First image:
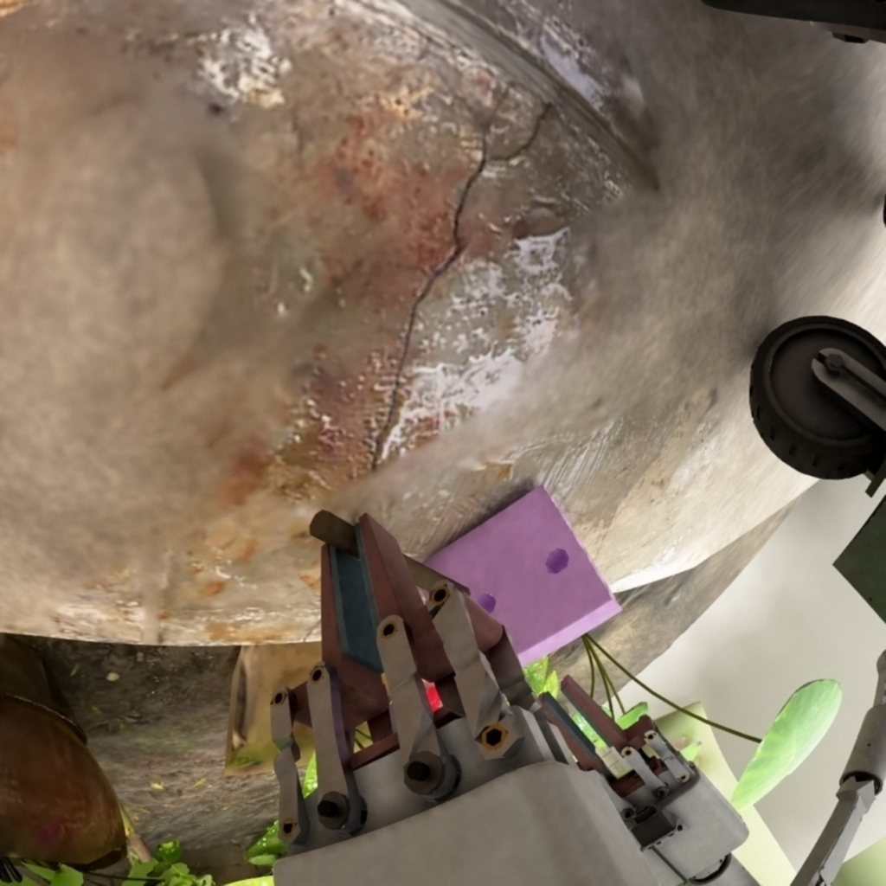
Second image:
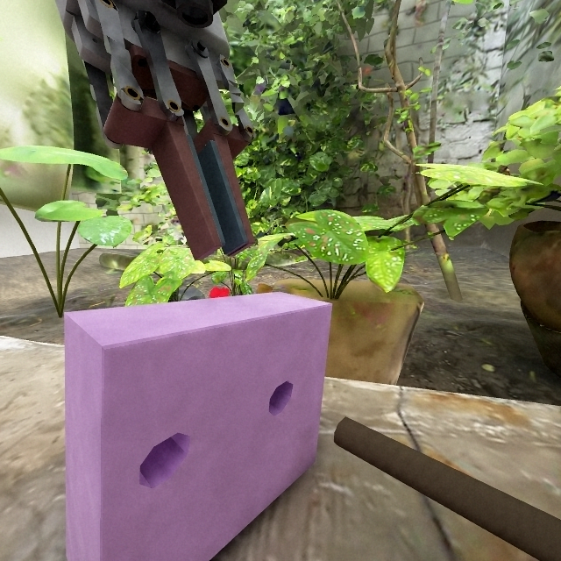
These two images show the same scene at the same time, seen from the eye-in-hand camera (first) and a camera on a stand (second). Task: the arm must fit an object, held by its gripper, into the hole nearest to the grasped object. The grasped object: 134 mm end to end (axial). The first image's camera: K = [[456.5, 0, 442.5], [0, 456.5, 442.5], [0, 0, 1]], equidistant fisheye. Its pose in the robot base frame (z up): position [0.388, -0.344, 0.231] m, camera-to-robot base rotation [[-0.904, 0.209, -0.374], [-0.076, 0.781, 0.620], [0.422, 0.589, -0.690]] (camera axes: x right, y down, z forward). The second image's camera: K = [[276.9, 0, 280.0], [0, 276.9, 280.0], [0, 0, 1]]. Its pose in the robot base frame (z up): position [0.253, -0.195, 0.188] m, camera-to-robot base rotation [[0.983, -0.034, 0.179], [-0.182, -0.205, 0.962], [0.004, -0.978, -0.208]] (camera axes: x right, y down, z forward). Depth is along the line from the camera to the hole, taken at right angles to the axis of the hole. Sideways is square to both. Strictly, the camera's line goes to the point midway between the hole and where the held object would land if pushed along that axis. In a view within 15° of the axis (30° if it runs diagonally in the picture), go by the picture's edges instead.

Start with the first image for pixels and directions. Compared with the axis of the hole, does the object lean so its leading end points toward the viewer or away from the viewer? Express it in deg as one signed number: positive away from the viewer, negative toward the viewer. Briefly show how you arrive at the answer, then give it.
Leading end at (462, 595)
50 mm back along its center line: (423, 577)
If it were straight, that would be at (418, 574)
The difference has a component of 5.5 px toward the viewer
At about 1.53 px/mm, that's 5.5 / 1.53 = 3.6 mm
Its back end leans asin(3.6 / 50) = 4° that way, so its leading end points away from the viewer
Final answer: 4

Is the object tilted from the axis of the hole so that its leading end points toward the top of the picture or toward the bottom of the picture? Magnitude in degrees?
0°
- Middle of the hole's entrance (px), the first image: (484, 605)
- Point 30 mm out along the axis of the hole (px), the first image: (463, 595)
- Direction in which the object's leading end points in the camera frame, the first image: [0.44, 0.47, 0.76]
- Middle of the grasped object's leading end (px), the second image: (341, 430)
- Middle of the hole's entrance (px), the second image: (281, 397)
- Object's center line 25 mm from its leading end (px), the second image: (405, 463)
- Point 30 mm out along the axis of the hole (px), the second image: (336, 428)
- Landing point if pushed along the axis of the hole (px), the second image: (281, 397)
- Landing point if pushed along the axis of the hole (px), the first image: (484, 605)
